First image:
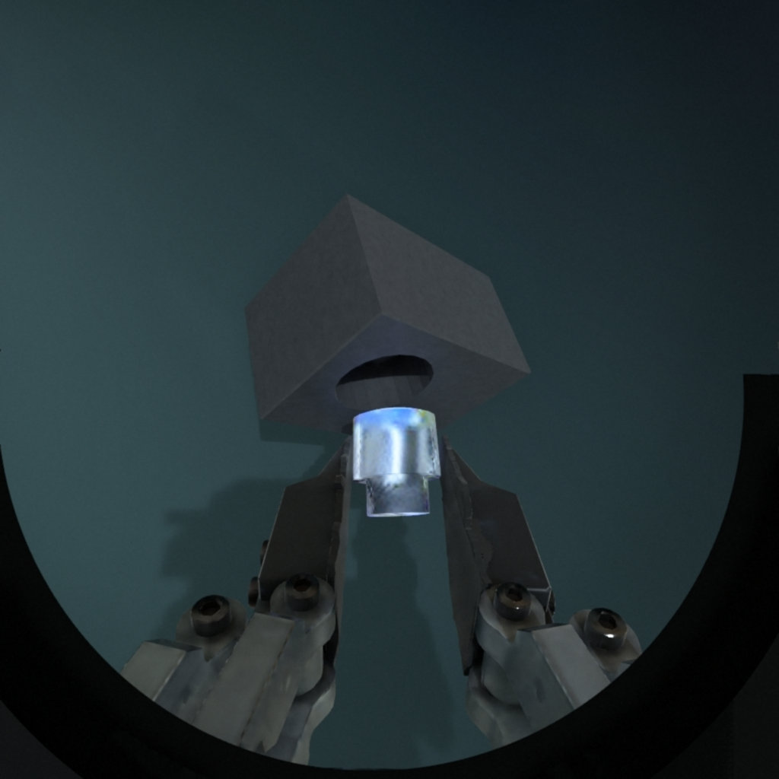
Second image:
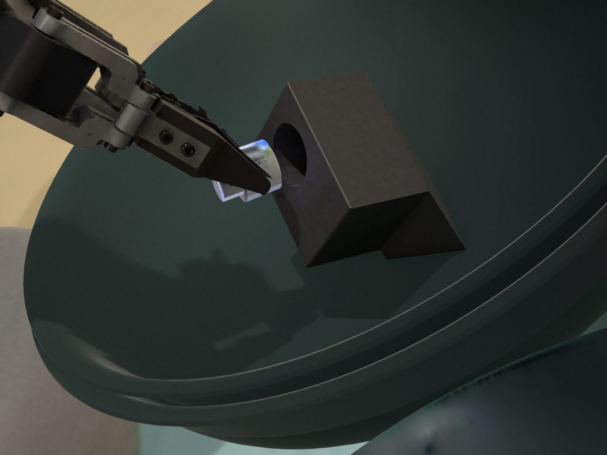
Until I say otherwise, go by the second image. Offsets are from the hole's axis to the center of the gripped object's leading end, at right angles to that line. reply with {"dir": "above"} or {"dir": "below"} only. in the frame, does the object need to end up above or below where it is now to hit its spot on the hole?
{"dir": "above"}
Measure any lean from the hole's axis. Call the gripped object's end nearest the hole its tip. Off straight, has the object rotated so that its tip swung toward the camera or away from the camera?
Toward the camera
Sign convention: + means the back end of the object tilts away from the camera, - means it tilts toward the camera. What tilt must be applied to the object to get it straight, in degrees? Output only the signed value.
-15
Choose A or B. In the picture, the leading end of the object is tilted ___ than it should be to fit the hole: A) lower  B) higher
B
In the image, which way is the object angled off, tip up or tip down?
Tip up
